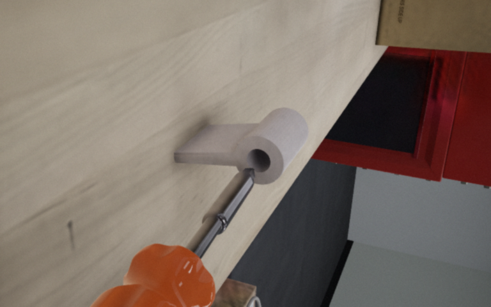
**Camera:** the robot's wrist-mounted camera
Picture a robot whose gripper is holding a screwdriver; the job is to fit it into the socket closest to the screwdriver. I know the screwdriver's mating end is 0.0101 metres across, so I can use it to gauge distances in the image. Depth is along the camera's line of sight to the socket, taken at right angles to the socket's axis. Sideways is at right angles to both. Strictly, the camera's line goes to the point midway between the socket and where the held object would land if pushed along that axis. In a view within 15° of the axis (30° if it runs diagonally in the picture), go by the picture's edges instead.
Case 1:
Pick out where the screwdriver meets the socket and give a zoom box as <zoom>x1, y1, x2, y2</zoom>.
<zoom>210, 130, 310, 230</zoom>
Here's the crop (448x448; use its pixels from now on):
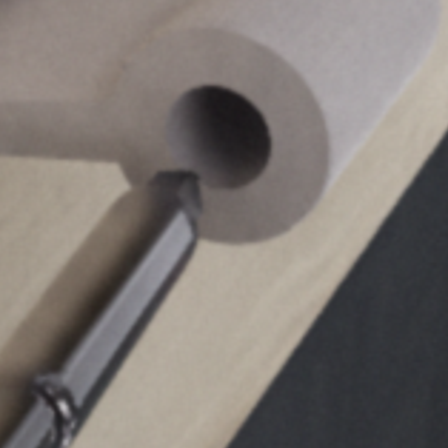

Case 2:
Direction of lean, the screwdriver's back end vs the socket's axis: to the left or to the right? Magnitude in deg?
Right, 2 degrees

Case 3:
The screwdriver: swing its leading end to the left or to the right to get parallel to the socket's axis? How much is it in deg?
Right, 2 degrees

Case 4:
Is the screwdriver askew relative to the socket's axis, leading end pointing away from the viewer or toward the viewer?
Away

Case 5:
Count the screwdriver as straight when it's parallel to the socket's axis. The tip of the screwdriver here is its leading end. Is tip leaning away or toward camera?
away

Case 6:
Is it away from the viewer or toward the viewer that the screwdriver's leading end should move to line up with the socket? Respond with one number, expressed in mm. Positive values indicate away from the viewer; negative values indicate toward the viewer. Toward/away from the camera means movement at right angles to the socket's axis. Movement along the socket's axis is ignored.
-4

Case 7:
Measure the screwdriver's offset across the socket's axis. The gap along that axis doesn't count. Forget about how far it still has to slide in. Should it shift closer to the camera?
Yes
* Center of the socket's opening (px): (217, 138)
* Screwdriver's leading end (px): (187, 180)
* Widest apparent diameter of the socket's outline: 113 px
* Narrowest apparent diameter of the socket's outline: 96 px
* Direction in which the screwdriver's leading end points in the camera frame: [0.25, -0.31, 0.92]
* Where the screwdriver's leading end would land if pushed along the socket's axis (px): (200, 165)
